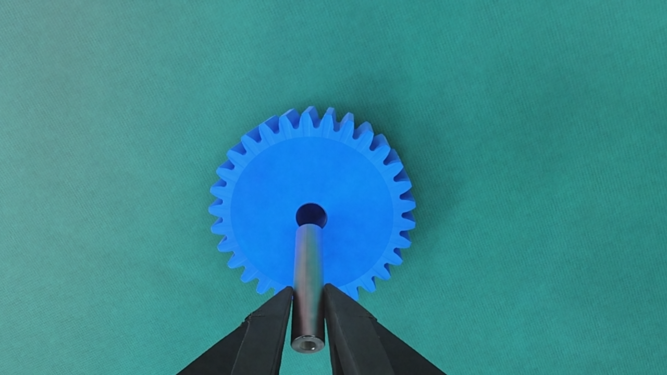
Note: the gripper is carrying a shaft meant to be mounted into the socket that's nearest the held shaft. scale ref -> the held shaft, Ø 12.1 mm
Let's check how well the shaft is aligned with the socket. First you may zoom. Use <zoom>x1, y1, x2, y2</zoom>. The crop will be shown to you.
<zoom>220, 170, 370, 320</zoom>
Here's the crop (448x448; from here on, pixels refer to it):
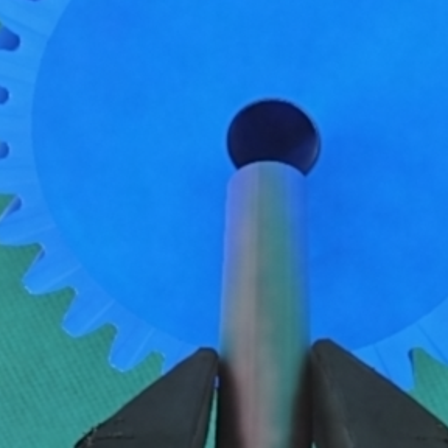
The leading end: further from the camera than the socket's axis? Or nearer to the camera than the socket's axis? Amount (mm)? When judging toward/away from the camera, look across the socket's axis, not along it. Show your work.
Leading end at (268, 188), socket at (273, 143)
Gap along the axis ≈ 12.9 mm
Pushed straight in, it lands at (275, 156)
Its miss has a component of 12.8 px further from the camera
Scale that way ≈ 5.95 px/mm
Offset = 12.8 / 5.95 = 2.2 mm
So: Further, 2.2 mm
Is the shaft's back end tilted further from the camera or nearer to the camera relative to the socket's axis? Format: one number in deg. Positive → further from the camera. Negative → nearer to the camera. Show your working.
Leading end at (268, 188)
30 mm back along its center line: (265, 357)
If it were straight, that would be at (245, 279)
The difference has a component of 81.7 px further from the camera
At about 7.05 px/mm, that's 81.7 / 7.05 = 11.6 mm
Its back end leans asin(11.6 / 30) = 23° that way, so its leading end points nearer to the camera
So: 23
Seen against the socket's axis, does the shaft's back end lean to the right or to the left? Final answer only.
Right
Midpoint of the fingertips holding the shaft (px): (265, 384)
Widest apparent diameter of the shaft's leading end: 82 px
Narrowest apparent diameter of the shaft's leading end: 56 px
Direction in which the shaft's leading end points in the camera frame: [-0.03, -0.65, 0.76]
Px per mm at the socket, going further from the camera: 6.0
